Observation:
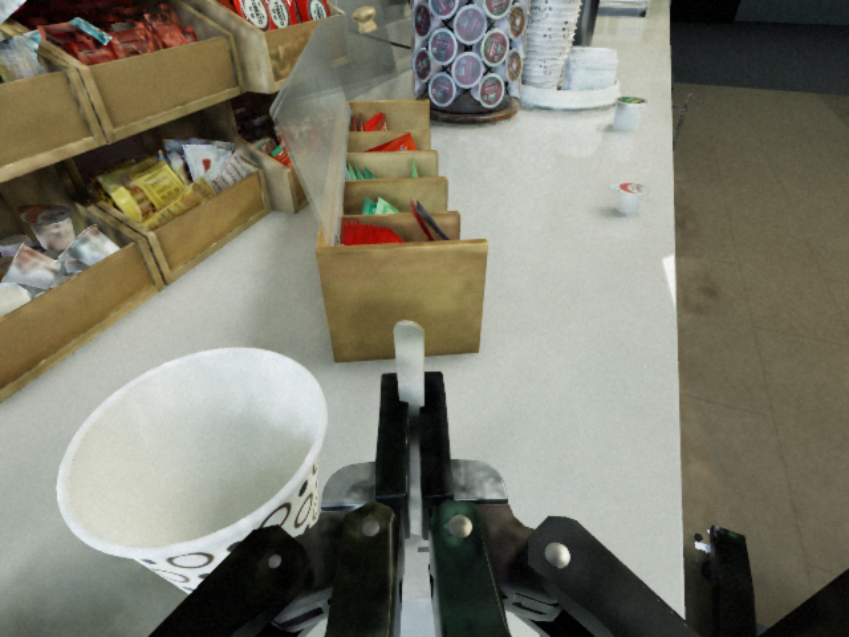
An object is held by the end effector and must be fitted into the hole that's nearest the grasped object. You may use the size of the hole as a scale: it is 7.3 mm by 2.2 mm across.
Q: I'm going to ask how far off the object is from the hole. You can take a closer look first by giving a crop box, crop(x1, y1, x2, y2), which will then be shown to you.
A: crop(370, 460, 510, 600)
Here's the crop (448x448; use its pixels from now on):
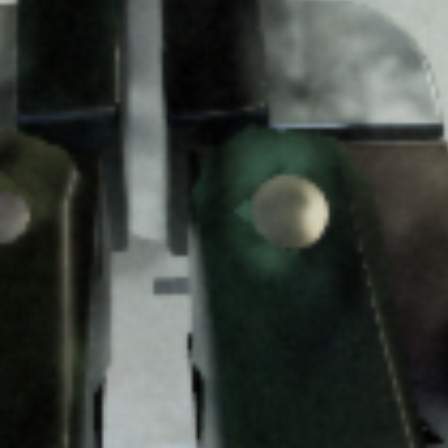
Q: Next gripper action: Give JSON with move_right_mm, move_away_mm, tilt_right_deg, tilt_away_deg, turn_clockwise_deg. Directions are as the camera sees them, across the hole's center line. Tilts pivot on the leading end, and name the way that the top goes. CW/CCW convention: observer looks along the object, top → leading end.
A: {"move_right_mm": 3.6, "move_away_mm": -6.5, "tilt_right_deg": 0, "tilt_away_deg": 11, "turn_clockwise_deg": -15}
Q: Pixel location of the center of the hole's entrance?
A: x=181, y=286
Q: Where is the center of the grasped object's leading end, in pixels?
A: x=153, y=235
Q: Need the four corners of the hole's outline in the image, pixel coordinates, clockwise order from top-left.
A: x=152, y=278, x=208, y=276, x=209, y=293, x=153, y=295
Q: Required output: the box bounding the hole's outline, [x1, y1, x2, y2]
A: [152, 276, 209, 295]
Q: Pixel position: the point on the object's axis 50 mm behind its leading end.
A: x=147, y=93
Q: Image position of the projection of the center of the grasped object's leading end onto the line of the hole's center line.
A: x=181, y=283
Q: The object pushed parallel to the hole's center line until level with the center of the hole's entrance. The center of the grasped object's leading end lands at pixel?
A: x=153, y=237
